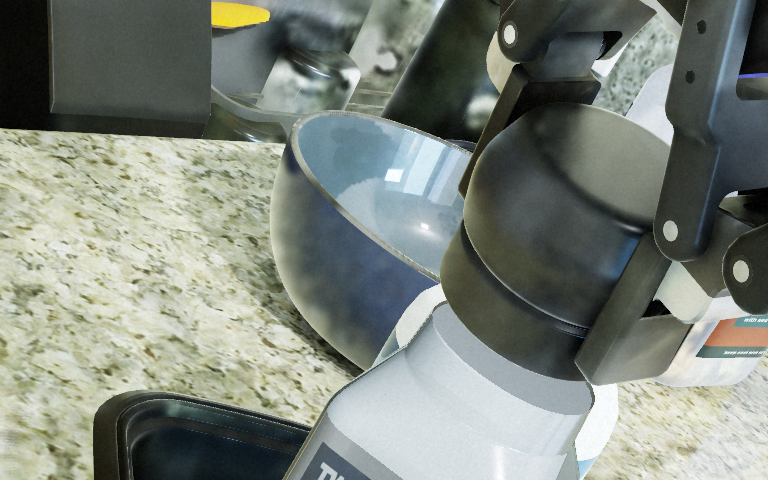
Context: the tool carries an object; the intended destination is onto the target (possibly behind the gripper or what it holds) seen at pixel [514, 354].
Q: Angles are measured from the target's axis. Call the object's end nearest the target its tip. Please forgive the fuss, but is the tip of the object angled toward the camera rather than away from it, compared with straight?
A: No

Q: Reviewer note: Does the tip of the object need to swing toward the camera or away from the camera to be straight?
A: The tip needs to swing 15° toward the camera.

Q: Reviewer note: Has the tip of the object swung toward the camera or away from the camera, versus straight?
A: The tip has swung 15° away from the camera.

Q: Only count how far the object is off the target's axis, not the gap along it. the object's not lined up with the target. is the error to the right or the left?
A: to the left

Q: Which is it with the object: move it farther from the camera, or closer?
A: Move it closer to the camera, 5.7 mm.
